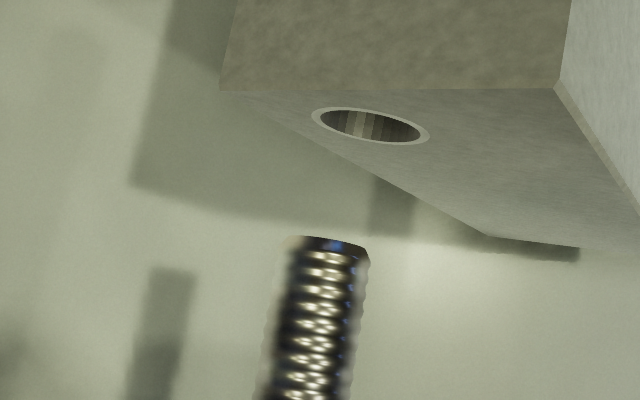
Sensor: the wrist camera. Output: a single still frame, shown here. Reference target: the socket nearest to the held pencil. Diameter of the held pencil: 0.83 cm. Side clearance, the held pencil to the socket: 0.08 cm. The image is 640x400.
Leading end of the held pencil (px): (326, 243)
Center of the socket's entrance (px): (369, 127)
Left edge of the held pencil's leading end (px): (280, 235)
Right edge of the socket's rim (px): (420, 137)
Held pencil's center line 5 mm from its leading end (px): (317, 299)
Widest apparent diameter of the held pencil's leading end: 94 px
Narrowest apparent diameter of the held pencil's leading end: 12 px
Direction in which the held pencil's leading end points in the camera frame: [0.17, -0.97, 0.19]
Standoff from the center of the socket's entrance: 12.2 mm
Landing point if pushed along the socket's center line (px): (353, 112)
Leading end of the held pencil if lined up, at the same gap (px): (345, 250)
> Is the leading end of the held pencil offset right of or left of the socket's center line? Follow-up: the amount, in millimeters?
1.8 mm left
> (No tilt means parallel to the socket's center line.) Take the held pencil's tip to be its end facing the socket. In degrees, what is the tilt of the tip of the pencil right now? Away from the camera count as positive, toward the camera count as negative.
+3°
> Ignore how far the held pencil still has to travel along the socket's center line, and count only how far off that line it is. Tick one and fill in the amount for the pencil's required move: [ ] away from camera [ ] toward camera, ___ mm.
Away from camera, 4.0 mm
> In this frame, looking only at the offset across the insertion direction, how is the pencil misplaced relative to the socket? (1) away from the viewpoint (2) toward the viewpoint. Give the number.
2
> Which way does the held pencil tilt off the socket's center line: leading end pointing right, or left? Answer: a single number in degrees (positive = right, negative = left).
-2
